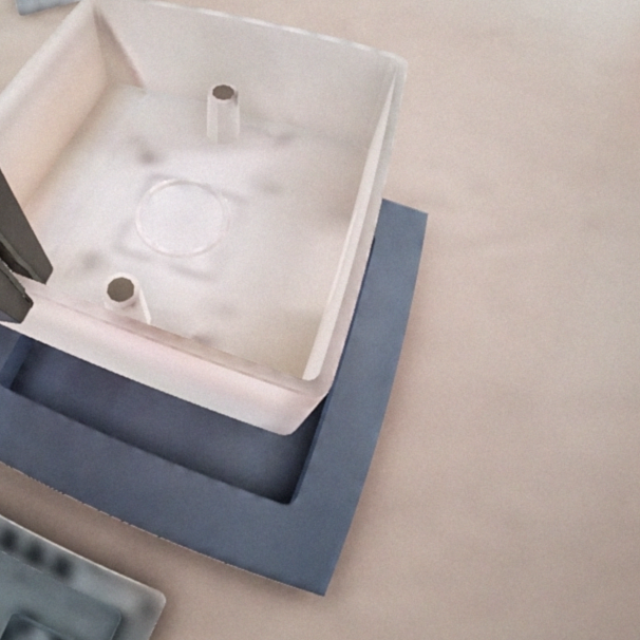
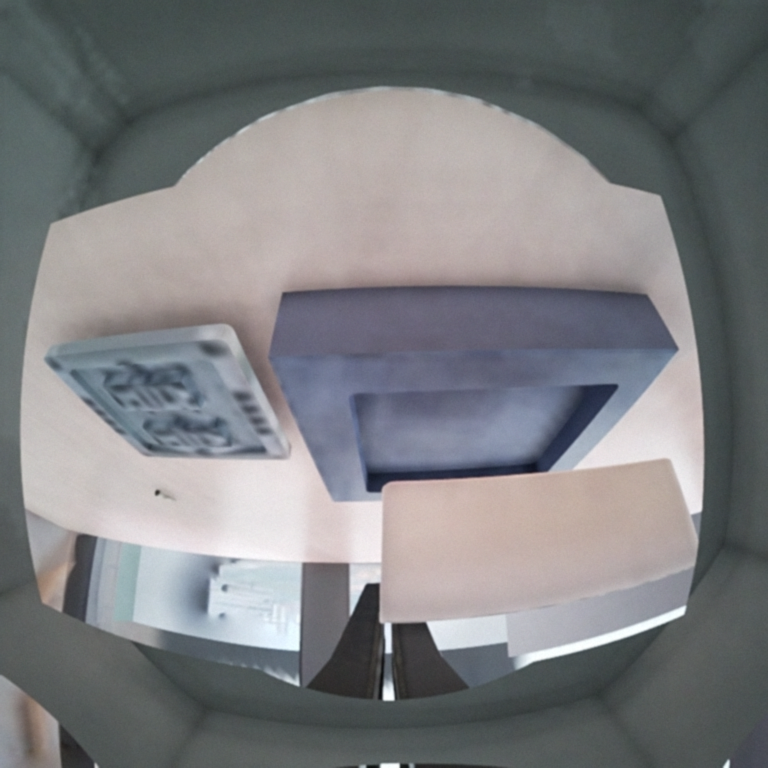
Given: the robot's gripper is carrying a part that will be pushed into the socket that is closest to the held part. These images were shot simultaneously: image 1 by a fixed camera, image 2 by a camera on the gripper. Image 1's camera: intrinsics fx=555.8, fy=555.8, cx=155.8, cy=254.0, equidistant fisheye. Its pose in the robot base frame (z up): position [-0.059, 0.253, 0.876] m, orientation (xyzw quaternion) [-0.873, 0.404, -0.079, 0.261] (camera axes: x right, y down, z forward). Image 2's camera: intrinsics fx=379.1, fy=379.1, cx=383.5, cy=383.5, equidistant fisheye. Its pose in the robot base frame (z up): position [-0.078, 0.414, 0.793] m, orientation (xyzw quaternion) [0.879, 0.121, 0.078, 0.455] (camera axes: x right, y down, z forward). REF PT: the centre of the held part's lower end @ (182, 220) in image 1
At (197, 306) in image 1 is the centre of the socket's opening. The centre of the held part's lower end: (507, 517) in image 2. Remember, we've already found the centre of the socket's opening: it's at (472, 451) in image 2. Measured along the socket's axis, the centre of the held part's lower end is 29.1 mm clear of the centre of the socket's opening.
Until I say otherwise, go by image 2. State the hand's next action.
Move the part 9 mm to the left and 4 mm away from the viewer. Then push it straight in.
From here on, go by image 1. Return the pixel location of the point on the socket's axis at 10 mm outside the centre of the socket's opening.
(197, 290)
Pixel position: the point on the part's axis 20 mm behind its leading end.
(177, 169)
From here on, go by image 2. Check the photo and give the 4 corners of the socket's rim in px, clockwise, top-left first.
(347, 393), (621, 383), (538, 481), (366, 492)
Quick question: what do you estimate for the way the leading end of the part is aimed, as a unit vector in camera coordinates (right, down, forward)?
[-0.01, -0.81, 0.58]
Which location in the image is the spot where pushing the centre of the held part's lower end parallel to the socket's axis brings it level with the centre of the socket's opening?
(495, 443)
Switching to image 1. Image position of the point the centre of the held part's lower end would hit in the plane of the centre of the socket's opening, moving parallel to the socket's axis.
(185, 277)
